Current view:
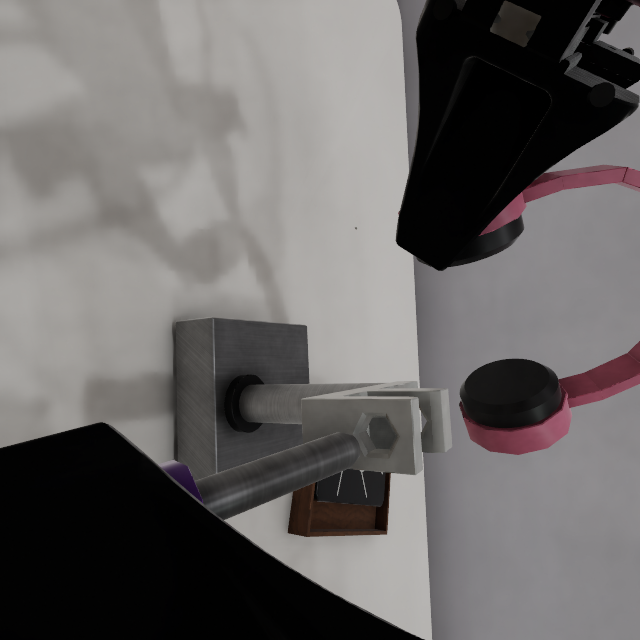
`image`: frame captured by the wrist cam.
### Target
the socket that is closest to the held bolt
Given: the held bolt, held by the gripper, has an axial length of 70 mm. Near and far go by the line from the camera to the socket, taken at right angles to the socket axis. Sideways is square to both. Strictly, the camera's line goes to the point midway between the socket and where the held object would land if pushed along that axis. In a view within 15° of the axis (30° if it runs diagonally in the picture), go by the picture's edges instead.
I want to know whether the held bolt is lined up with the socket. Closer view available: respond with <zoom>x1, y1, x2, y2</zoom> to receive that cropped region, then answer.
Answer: <zoom>170, 260, 420, 510</zoom>
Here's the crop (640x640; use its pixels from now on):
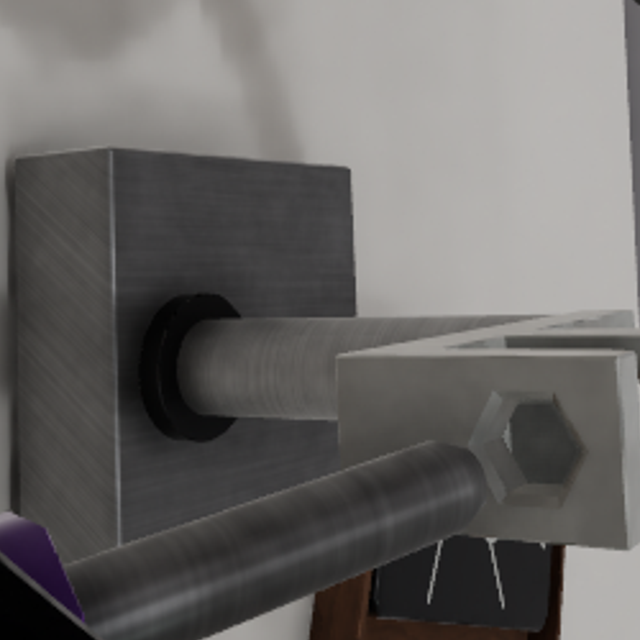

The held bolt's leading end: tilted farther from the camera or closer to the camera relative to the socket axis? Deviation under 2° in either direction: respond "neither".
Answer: Closer

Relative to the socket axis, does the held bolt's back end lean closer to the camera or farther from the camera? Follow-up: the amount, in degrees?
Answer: 23° farther

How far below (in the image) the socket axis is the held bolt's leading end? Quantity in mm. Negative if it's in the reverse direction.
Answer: 0.4

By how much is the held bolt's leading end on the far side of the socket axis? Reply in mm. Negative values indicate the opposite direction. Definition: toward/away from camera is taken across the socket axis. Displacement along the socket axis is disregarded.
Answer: -0.1

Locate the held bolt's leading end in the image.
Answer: (467, 477)

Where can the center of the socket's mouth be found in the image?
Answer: (525, 448)

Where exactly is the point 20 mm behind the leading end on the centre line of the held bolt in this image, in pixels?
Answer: (273, 550)

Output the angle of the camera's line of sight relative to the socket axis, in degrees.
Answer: 26

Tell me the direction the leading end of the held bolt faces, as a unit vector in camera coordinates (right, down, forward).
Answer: [0.79, -0.10, 0.61]

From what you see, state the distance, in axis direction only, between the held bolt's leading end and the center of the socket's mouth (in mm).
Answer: 13.5

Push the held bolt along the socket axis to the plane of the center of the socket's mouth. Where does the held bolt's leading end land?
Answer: (528, 451)

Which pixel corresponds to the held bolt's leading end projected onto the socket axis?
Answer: (464, 474)
